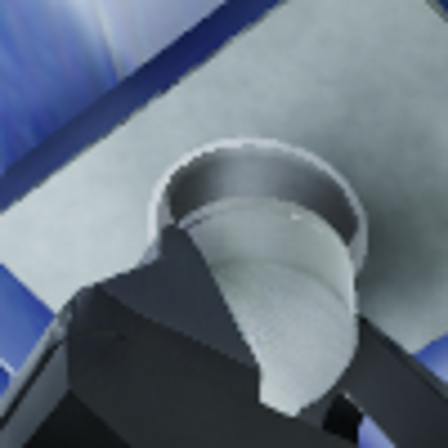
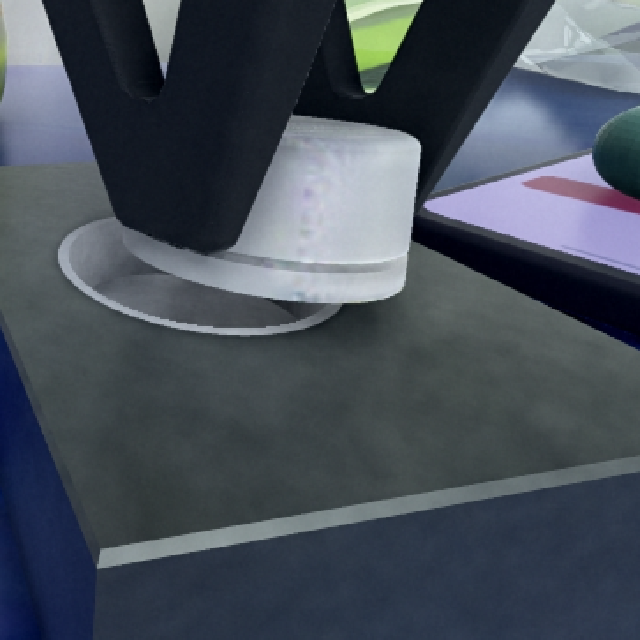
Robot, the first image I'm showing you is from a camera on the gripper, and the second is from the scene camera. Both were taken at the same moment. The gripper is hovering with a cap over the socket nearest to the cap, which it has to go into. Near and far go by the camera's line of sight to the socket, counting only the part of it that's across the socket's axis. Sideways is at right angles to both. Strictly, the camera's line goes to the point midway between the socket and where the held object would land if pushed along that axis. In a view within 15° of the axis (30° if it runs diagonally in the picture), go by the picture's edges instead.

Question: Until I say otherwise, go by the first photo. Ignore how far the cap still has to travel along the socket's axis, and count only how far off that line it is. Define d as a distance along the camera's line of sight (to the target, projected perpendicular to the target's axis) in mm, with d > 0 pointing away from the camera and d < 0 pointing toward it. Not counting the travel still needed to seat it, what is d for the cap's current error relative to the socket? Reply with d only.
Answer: 6.9
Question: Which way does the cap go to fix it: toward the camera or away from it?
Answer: Toward the camera, 6.9 mm.
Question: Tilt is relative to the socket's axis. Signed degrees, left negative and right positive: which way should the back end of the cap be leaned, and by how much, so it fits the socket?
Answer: -6.6°
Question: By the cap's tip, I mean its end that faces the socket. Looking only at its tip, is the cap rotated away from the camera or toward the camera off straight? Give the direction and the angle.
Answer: Away from the camera, 2.1°
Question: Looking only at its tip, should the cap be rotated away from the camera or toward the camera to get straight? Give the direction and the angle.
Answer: Toward the camera, 2.1°
